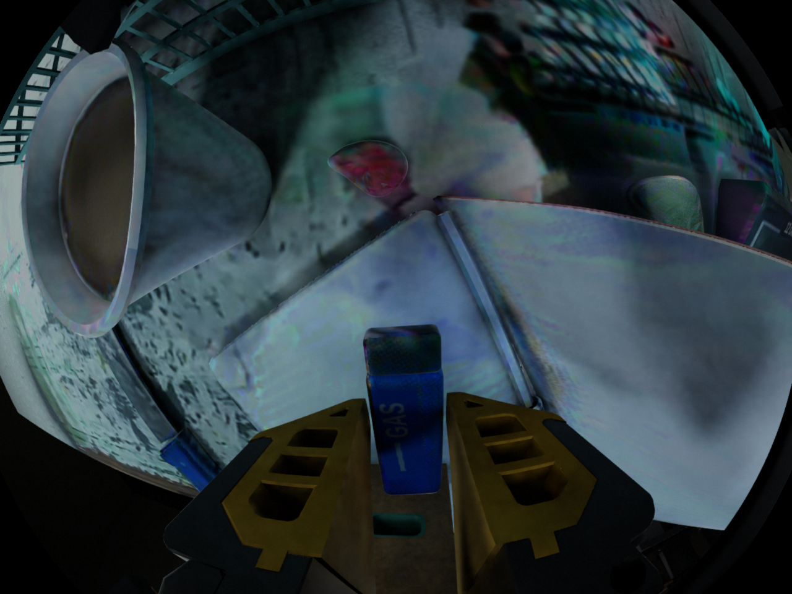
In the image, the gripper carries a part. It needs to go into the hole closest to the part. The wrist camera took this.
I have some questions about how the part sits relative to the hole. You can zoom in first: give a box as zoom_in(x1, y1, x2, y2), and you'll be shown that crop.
zoom_in(230, 280, 530, 580)
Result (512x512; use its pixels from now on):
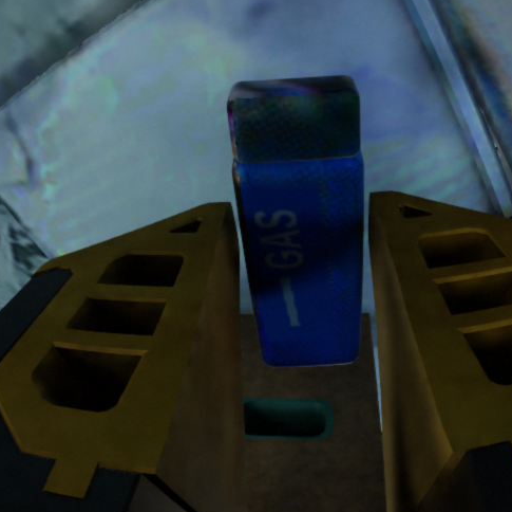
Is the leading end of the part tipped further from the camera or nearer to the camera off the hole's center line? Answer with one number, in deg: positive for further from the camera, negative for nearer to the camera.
-0.3
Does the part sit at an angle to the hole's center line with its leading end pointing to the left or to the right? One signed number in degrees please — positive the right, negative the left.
1.3
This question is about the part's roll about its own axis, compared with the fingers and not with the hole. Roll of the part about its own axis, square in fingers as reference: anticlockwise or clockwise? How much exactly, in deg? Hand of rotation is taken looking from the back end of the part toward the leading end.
0.4 degrees clockwise
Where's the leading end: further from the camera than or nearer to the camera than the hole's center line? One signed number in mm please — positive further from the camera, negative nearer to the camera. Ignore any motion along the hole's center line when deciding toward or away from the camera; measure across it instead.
2
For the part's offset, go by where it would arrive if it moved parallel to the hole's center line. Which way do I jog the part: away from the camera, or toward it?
toward
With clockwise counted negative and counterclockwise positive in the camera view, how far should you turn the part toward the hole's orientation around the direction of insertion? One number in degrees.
-2.2°
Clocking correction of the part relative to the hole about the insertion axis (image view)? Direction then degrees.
CW 2.2 deg
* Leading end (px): [310, 353]
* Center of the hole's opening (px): [281, 418]
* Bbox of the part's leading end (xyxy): [263, 335, 358, 371]
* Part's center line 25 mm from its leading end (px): [305, 280]
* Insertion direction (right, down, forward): [0.05, 0.95, 0.30]
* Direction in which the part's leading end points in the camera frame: [0.07, 0.95, 0.29]
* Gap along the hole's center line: 28 mm
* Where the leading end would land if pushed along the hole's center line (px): [312, 411]
